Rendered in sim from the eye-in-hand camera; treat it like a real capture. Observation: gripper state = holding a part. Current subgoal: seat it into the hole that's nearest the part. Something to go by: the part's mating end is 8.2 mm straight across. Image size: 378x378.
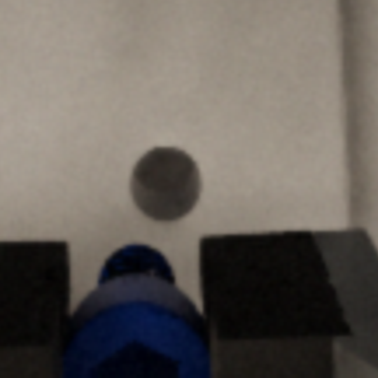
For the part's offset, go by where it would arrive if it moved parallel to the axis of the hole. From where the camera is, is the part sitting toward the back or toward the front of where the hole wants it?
back

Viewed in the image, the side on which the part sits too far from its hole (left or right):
Left

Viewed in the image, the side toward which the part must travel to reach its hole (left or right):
Right

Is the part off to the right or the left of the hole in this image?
The left

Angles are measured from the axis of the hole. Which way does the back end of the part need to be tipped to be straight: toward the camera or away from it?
The back end needs to be tipped away from the camera.

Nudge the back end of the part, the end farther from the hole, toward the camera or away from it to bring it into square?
Away from it
